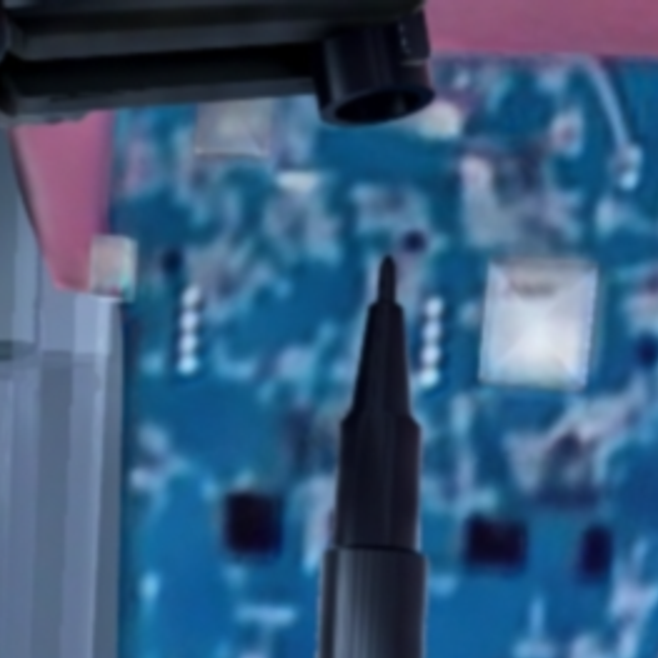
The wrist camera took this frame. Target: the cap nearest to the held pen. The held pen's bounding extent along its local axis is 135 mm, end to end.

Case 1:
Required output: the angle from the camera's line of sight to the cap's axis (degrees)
73 deg

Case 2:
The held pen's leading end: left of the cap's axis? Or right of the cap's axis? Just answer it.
left

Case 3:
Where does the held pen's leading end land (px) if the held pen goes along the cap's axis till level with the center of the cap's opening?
[359, 76]

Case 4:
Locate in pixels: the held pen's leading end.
[388, 256]

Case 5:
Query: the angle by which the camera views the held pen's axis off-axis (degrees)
74 deg

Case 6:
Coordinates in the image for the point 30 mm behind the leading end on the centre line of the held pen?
[372, 595]

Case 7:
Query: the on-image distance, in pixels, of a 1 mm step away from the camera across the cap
3.4

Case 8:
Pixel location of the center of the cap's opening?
[376, 105]

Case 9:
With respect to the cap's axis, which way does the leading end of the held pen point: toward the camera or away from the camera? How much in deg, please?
away, 4 deg

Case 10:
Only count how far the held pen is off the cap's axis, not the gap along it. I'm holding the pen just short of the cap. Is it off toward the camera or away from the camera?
It's off toward the camera.

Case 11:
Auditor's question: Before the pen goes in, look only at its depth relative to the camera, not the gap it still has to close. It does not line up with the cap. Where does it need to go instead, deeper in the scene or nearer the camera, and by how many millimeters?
Deeper in the scene, 8.8 mm

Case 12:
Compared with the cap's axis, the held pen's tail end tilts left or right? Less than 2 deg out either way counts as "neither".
left
